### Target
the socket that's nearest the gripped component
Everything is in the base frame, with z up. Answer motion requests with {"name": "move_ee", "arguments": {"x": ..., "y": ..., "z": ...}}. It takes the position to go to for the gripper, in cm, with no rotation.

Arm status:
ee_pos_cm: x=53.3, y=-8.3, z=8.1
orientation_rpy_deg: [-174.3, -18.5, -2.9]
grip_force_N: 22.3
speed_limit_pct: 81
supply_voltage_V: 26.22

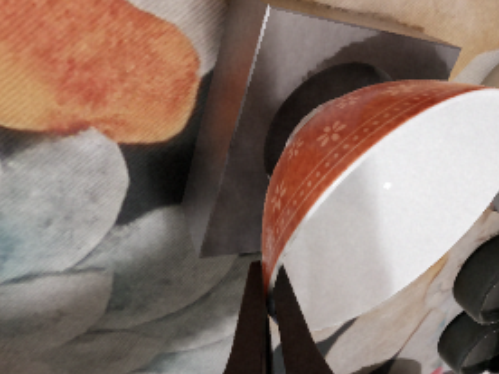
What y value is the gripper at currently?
-8.3 cm

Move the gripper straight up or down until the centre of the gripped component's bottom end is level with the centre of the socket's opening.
{"name": "move_ee", "arguments": {"x": 53.3, "y": -8.3, "z": 7.6}}
